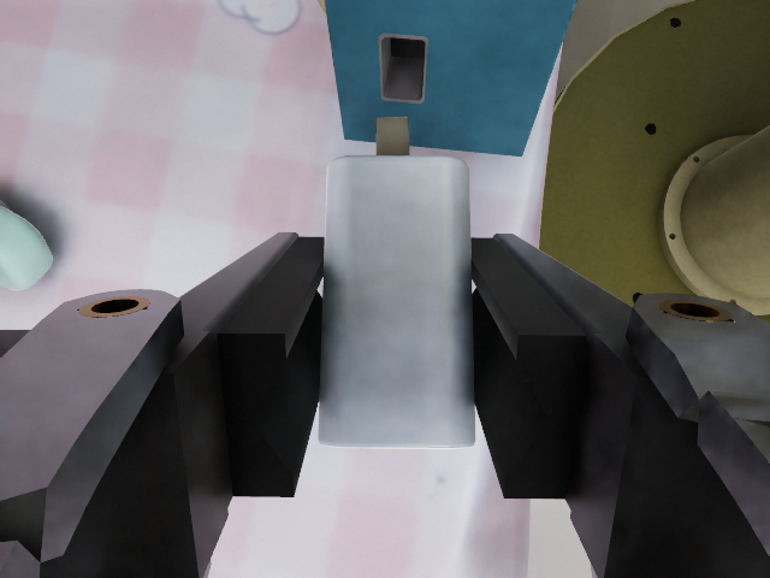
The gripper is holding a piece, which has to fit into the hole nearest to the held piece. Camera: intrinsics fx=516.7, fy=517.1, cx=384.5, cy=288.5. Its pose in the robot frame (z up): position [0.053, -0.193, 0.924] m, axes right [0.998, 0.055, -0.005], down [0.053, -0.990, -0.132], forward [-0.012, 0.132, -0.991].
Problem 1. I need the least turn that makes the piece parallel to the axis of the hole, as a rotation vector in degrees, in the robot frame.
[-13, -1, -7]
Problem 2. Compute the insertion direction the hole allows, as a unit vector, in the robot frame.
[0.08, 0.96, -0.26]
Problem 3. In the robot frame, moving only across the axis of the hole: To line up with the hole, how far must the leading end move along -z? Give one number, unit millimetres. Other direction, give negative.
-5
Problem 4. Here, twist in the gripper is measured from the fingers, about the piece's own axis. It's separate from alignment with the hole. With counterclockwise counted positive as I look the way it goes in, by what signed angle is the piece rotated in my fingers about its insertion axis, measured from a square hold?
3°
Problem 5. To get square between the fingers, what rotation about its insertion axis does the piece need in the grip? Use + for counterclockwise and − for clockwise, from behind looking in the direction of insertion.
-3°
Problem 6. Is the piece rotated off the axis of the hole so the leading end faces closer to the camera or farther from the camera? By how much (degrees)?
Closer, 12°
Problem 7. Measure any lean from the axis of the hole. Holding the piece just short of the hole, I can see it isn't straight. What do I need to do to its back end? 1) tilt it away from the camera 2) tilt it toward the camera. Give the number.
2
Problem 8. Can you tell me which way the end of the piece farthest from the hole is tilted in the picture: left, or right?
Right
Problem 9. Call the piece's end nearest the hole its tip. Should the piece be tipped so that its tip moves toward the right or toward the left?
Its tip should move toward the right.
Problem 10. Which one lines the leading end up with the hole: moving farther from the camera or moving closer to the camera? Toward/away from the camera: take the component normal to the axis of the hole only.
Closer
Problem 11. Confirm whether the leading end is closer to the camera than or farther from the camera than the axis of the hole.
Farther
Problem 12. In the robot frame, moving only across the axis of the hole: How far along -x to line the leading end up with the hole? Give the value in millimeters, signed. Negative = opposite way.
0
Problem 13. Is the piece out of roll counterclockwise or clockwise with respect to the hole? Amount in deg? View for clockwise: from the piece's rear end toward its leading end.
Counterclockwise, 1°
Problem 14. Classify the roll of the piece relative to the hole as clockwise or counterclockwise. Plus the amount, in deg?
Counterclockwise, 1°
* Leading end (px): (393, 132)
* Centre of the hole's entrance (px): (402, 71)
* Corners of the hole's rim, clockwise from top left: (380, 36), (425, 40), (422, 101), (383, 97)
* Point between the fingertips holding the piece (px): (395, 288)
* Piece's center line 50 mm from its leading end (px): (391, 360)
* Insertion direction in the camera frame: [0.14, -0.91, 0.39]
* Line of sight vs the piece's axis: 63°
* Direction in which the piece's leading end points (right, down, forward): [0.01, -0.98, 0.18]
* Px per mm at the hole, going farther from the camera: 3.5
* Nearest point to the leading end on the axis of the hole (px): (395, 114)
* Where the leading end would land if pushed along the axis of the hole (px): (400, 89)
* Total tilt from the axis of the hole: 15°
